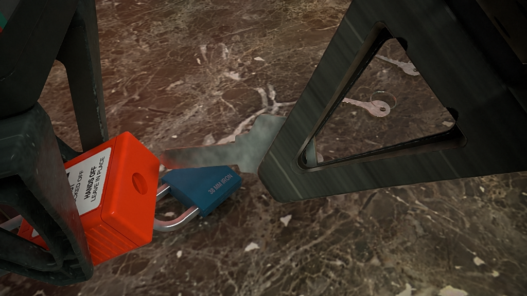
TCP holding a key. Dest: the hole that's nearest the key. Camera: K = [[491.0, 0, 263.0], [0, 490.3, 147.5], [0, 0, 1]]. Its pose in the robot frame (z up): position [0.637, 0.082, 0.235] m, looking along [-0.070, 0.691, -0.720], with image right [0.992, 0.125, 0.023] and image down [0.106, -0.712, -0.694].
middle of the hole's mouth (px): (139, 183)
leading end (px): (161, 159)
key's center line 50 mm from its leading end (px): (298, 147)
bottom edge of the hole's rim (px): (145, 194)
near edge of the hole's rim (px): (133, 186)
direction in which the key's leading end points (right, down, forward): [-0.94, 0.08, 0.34]
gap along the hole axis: 10 mm
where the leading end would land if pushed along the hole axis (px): (139, 170)
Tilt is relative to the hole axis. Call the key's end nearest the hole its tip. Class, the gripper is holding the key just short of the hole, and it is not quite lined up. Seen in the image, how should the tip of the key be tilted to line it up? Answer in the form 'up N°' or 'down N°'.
down 18°
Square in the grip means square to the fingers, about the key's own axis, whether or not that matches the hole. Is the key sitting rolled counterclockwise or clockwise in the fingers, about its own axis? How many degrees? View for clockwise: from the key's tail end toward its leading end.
counterclockwise, 1°
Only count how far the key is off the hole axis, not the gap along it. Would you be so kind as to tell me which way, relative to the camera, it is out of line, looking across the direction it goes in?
Away from the camera
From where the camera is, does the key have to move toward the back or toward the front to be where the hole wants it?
front
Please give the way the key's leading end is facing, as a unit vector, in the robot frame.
[-0.95, 0.06, -0.32]
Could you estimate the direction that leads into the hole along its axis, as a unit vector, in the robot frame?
[-0.84, -0.18, -0.51]
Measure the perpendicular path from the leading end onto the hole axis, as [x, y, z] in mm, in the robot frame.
[1.7, -5.3, -0.8]
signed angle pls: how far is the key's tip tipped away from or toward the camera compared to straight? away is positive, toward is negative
+4°
